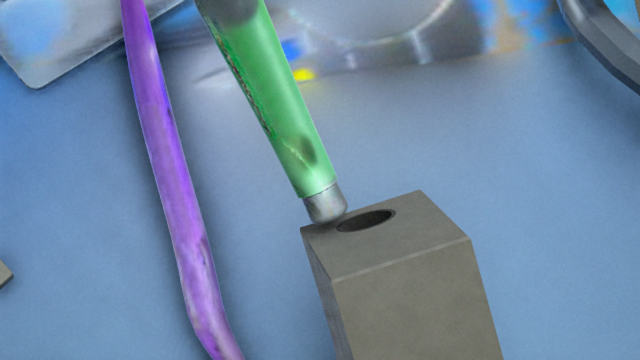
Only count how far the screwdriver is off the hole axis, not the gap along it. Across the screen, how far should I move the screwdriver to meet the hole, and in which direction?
7.5 mm to the right
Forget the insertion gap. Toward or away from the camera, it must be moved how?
Toward the camera
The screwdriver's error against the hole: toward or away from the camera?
Away
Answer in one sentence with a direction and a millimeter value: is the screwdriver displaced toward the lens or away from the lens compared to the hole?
It is displaced 1.6 mm away from the lens.
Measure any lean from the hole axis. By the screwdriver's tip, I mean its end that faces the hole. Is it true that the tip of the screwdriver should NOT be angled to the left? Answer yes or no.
no
